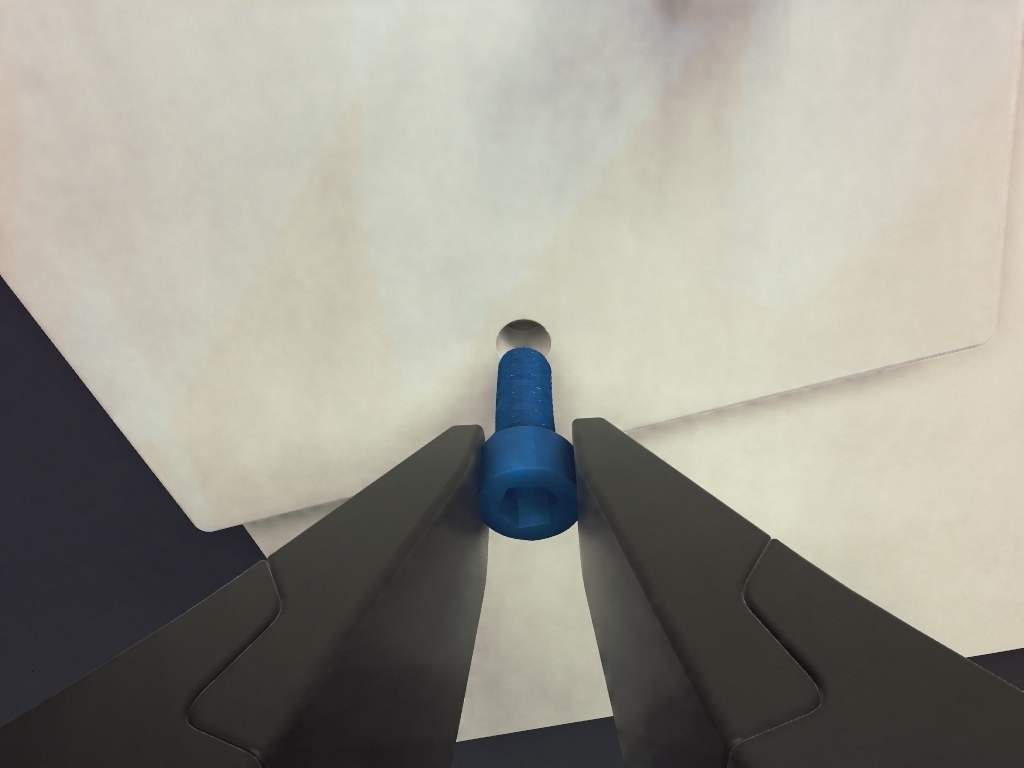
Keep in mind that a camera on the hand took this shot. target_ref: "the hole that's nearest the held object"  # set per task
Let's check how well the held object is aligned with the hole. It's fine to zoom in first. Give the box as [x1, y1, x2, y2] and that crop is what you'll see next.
[410, 250, 670, 510]
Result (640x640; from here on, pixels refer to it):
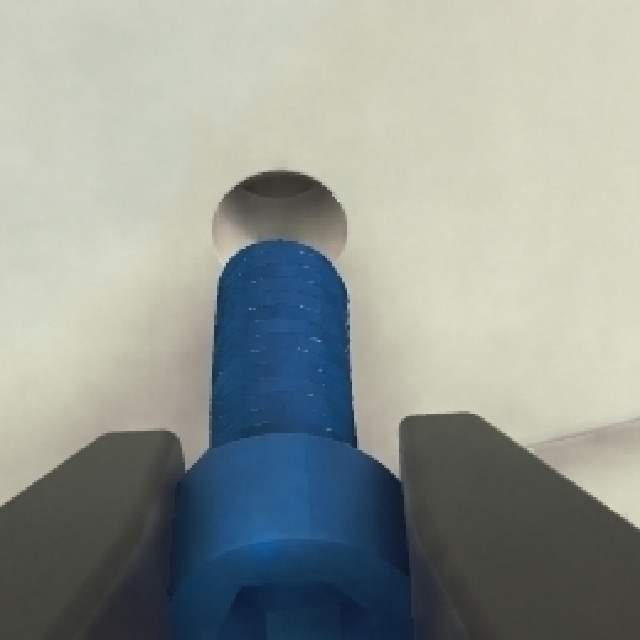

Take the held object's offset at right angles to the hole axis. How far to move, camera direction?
2 mm away from the camera.

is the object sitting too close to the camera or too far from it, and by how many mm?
too close to the camera, 2 mm

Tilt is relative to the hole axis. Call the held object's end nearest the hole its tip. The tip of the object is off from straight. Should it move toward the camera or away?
away

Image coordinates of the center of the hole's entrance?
[279, 233]

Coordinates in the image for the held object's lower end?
[281, 291]

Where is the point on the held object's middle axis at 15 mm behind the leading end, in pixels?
[288, 453]

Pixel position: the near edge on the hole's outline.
[277, 172]

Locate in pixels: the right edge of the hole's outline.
[346, 231]

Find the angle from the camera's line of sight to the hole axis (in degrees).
28

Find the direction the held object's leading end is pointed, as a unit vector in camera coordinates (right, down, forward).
[-0.01, -0.60, 0.80]

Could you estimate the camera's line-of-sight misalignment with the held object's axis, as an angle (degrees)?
36

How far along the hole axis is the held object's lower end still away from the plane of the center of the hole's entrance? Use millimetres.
10 mm

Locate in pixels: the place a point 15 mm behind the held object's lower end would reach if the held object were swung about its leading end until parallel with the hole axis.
[285, 433]

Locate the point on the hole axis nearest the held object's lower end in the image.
[280, 313]

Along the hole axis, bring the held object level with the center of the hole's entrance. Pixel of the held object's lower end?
[280, 212]
